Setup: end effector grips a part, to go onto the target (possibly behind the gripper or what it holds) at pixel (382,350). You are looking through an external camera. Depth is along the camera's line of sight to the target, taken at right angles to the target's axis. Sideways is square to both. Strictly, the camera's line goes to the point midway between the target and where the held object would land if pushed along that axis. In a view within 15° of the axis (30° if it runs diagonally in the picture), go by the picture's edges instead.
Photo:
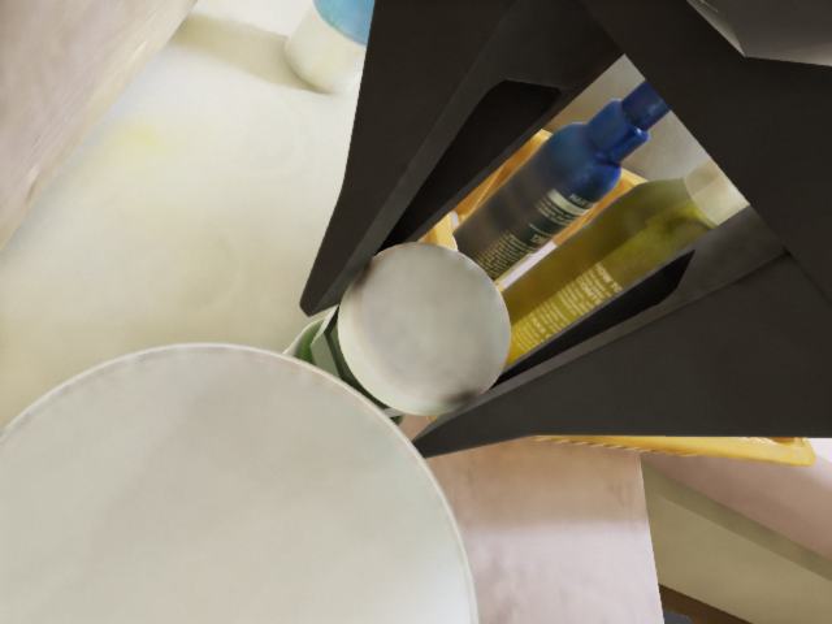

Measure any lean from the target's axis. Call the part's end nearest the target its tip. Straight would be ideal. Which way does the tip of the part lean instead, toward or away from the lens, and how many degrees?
Away from the lens, 16.3°
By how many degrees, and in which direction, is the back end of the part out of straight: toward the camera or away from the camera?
16.3°, toward the camera
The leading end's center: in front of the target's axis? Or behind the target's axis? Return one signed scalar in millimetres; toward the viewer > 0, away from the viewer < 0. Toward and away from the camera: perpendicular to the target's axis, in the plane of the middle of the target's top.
2
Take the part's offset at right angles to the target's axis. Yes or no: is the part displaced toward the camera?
Yes
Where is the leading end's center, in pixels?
[417, 334]
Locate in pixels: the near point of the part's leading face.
[360, 385]
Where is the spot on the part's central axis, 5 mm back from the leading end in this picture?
[428, 324]
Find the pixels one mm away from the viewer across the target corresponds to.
3.4
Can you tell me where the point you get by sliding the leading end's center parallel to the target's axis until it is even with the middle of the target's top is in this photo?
[383, 363]
